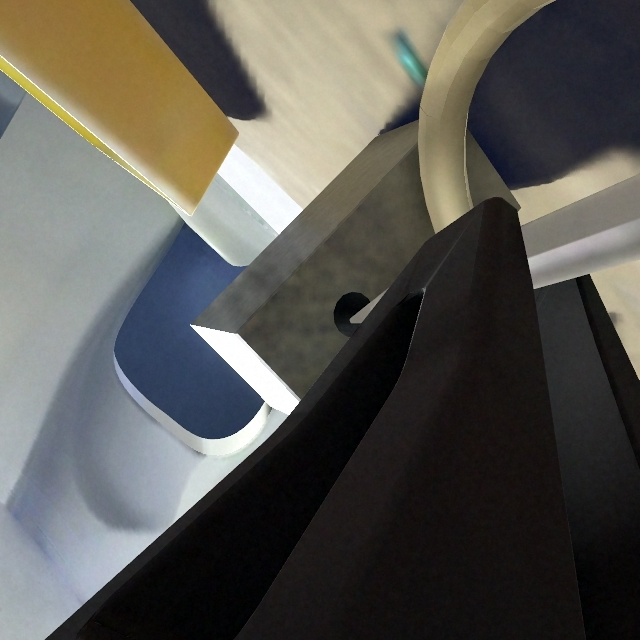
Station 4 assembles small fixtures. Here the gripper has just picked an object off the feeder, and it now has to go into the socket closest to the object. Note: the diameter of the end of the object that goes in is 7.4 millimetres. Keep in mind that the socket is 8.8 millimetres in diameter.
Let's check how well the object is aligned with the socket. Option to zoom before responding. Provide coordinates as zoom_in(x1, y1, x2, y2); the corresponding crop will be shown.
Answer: zoom_in(290, 260, 390, 360)
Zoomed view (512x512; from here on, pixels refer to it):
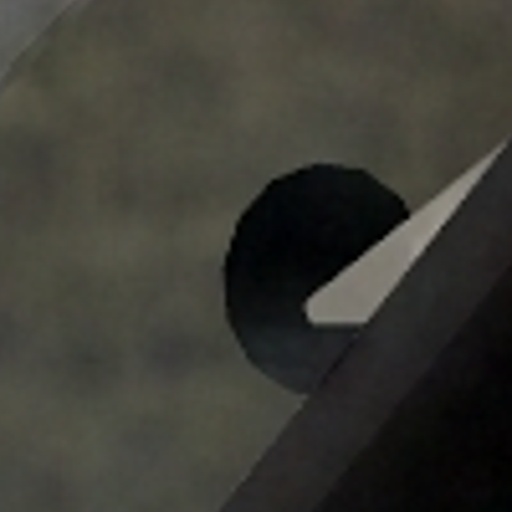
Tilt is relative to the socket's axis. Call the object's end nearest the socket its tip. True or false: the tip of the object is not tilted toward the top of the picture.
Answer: True
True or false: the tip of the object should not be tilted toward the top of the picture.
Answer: False
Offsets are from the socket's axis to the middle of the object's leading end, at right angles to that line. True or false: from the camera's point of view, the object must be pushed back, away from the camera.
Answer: True
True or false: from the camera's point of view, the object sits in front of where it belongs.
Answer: True
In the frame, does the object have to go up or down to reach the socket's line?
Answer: It has to go up in the frame.
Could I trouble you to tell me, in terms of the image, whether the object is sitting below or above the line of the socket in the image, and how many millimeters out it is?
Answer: Below, 1.1 mm
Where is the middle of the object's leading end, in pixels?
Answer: (318, 310)
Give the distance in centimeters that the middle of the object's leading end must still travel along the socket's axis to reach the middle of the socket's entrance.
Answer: 0.29 cm
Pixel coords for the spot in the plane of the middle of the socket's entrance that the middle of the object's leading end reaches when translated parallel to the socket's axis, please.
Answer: (280, 306)
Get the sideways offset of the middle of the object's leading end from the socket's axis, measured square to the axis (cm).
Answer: 0.22 cm
